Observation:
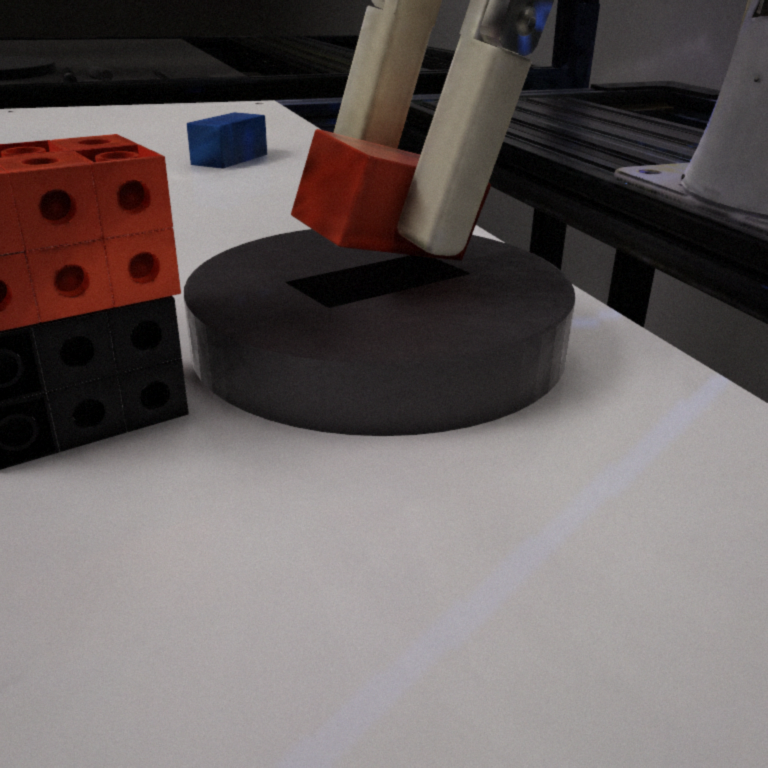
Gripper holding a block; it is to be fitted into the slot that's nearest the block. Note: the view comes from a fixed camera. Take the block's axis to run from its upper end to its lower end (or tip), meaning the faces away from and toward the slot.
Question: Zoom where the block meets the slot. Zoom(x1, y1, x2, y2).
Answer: zoom(230, 80, 540, 390)
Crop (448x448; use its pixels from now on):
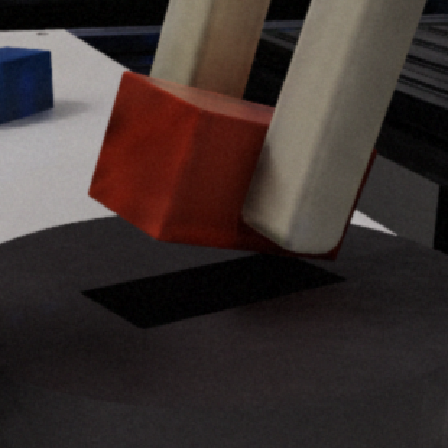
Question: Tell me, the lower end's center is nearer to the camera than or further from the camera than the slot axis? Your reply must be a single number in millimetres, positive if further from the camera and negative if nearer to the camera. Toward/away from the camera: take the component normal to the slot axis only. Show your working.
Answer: Lower end at [216, 230], slot at [216, 285]
Gap along the axis ≈ 14.1 mm
Pushed straight in, it lands at [216, 285]
Its miss has a component of 0.4 px further from the camera
Scale that way ≈ 1.38 px/mm
Offset = 0.4 / 1.38 = 0.3 mm
Answer: +0.3
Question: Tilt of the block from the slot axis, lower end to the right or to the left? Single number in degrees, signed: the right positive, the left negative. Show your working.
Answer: Lower end at [216, 230]
20 mm back along its center line: [244, 150]
If it were straight, that would be at [217, 146]
The difference has a component of 26.5 px to the right
At about 4.27 px/mm, that's 26.5 / 4.27 = 6.2 mm
Its upper end leans asin(6.2 / 20) = 18° that way, so its lower end points to the left
Answer: -18
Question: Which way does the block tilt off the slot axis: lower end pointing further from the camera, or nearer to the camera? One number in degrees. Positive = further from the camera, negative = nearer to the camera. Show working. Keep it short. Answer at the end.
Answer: If it were straight, the block would be seen about 73° from end-on
It's seen about 78° from end-on
Its upper end leans 78 - 73 = 5° further from the camera, so its lower end points nearer to the camera
Answer: -5
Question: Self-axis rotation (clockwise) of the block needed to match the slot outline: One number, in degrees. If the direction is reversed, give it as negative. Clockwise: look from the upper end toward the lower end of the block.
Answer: +5
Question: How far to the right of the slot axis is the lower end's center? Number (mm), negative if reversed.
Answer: -0.1
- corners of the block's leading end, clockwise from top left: [85, 194], [264, 220], [336, 262], [156, 242]
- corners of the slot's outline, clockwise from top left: [78, 291], [278, 249], [349, 280], [141, 330]
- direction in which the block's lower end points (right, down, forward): [-0.32, 0.87, 0.38]
